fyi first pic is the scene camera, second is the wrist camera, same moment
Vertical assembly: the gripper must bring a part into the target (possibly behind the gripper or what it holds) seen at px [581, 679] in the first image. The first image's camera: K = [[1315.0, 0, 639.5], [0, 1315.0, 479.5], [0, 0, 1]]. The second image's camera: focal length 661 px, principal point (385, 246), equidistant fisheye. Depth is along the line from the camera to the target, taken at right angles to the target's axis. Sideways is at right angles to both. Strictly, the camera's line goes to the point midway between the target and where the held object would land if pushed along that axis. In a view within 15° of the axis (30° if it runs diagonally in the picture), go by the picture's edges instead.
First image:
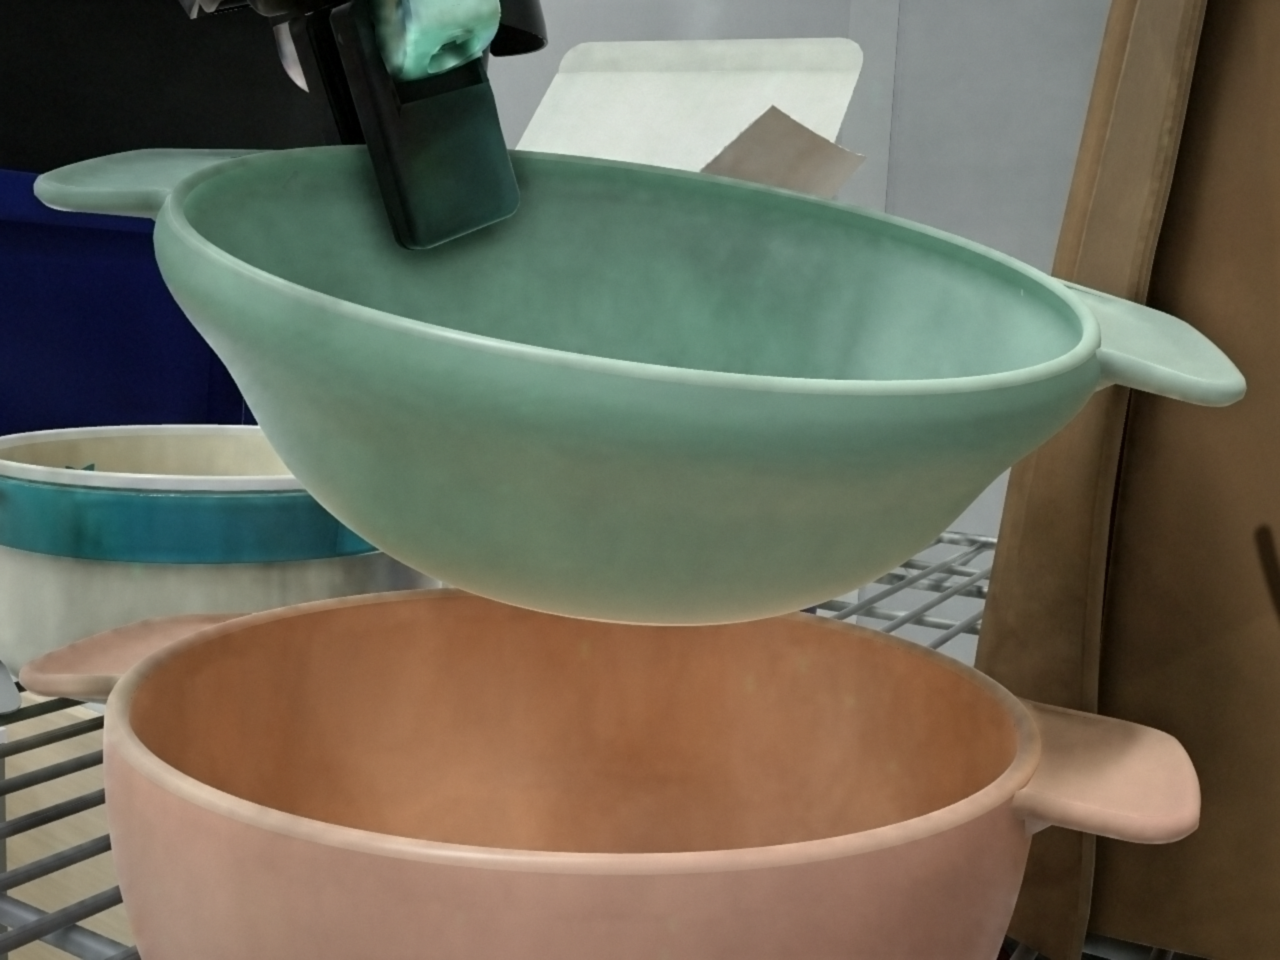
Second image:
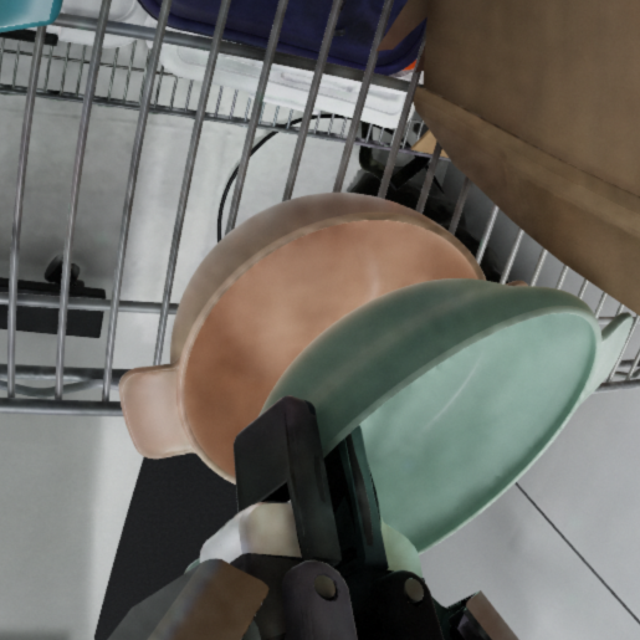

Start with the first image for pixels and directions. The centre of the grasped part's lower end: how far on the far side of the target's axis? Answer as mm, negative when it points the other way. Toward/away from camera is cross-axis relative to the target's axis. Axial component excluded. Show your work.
The first image: leading end at (605, 496), target at (581, 679)
The second image: leading end at (373, 381), target at (348, 373)
Let g be the gap along the axis, d the offset away from the first image's camera, and s the offset to the right in the first image
s ≈ 2.2 mm
In the first image it looks 26.1 mm out along the axis: 0.96 g + 0.28 d = 26.1
In the second image it looks 6.6 mm out along the axis: 0.68 g - 0.72 d + 0.14 s = 6.6
Solving: g = 23.3 mm, d = 13.3 mm
=> 13.3
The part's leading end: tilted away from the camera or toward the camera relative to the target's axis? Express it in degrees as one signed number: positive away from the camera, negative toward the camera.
15
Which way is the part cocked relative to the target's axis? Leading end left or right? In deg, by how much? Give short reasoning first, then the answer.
Leading end at (605, 496)
30 mm back along its center line: (633, 293)
If it were straight, that would be at (614, 285)
The difference has a component of 18.5 px right
At about 7.26 px/mm, that's 18.5 / 7.26 = 2.5 mm
Its rear end leans asin(2.5 / 30) = 5° that way, so its leading end points left
=> 5° left
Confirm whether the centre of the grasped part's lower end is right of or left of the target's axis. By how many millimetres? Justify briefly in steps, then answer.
Leading end at (605, 496), target at (581, 679)
Gap along the axis ≈ 23.3 mm
Pushed straight in, it lands at (598, 653)
Its miss has a component of 15.7 px right
Scale that way ≈ 7.1 px/mm
Offset = 15.7 / 7.1 = 2.2 mm
=> 2.2 mm right
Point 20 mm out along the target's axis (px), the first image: (587, 533)
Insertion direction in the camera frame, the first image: [-0.05, 0.99, 0.13]
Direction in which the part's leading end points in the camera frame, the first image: [-0.14, 0.92, 0.38]
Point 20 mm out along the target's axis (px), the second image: (372, 407)
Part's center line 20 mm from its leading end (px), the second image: (410, 428)
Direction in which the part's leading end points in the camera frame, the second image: [-0.55, -0.57, 0.61]
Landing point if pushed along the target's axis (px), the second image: (344, 342)
